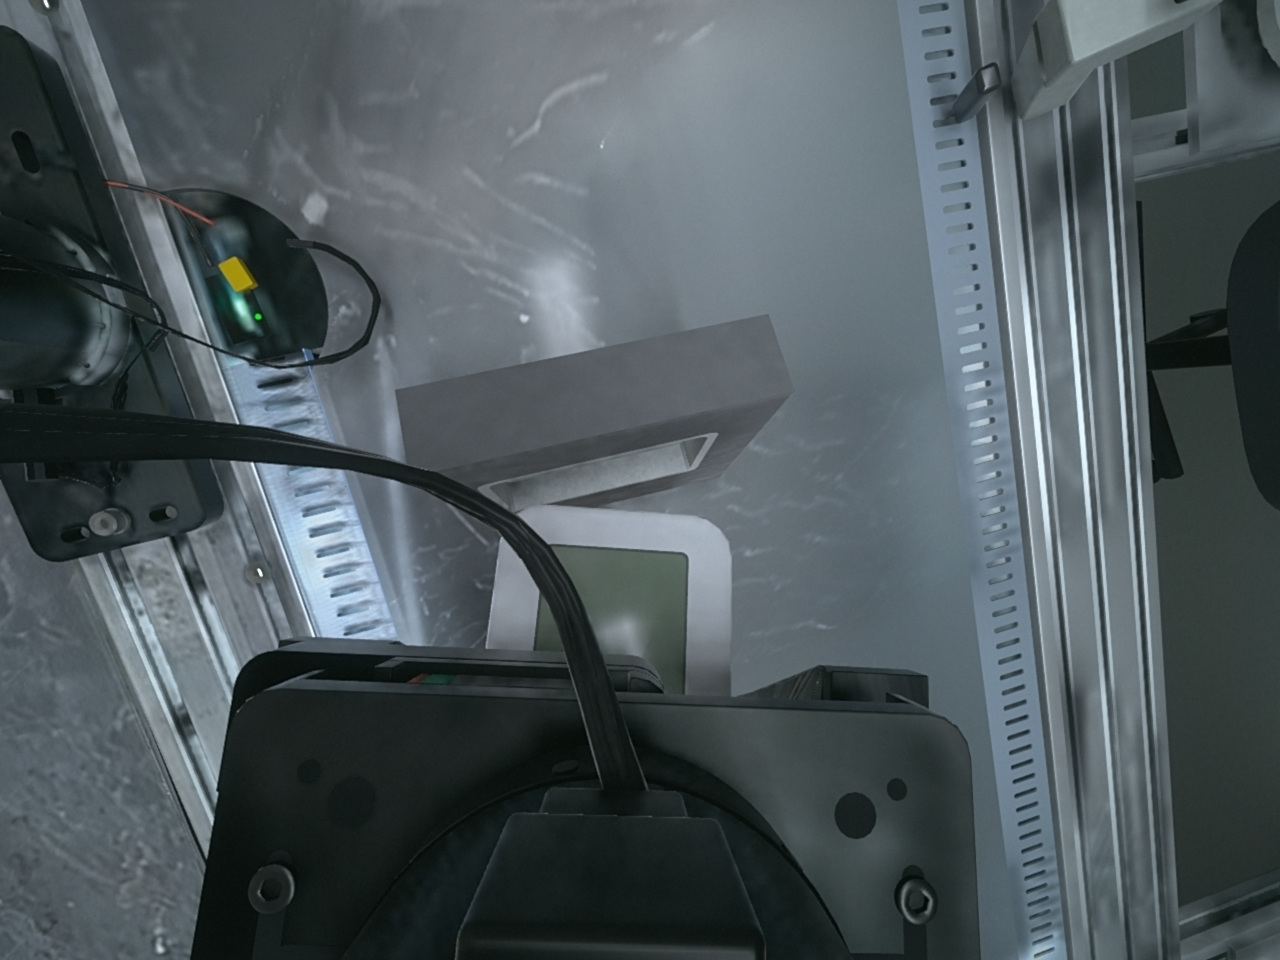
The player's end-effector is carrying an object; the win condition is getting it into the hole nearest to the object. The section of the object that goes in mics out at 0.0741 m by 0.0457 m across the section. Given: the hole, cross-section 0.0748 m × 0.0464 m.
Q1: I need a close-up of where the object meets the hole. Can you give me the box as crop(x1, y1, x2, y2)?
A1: crop(430, 300, 860, 730)
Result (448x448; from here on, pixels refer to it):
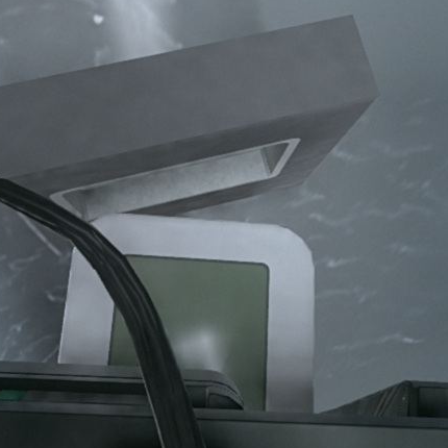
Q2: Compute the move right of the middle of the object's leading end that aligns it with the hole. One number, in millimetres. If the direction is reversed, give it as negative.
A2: -1.9
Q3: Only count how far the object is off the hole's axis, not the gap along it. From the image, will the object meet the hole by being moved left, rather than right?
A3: Yes
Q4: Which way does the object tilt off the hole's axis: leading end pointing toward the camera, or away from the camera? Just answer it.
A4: Away
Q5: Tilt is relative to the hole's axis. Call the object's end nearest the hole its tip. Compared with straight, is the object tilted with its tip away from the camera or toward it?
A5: It's tilted with its tip away from the camera.
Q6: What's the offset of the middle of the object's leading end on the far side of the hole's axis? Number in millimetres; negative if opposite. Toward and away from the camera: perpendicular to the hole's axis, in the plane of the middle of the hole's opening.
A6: 0.1
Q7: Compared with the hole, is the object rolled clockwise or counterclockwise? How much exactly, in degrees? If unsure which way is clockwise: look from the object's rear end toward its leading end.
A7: Clockwise, 1°
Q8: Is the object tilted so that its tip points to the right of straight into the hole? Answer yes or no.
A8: yes
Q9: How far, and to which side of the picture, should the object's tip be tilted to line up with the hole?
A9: 17° to the left
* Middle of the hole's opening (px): (179, 184)
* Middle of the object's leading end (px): (196, 231)
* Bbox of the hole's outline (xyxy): [59, 140, 291, 220]
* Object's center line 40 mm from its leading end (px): (188, 350)
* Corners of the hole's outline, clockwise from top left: (59, 193), (291, 140), (269, 177), (86, 220)
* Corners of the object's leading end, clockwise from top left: (100, 210), (293, 223), (271, 248), (117, 238)
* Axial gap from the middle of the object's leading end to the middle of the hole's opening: 18.0 mm
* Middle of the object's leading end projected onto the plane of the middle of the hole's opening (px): (184, 183)
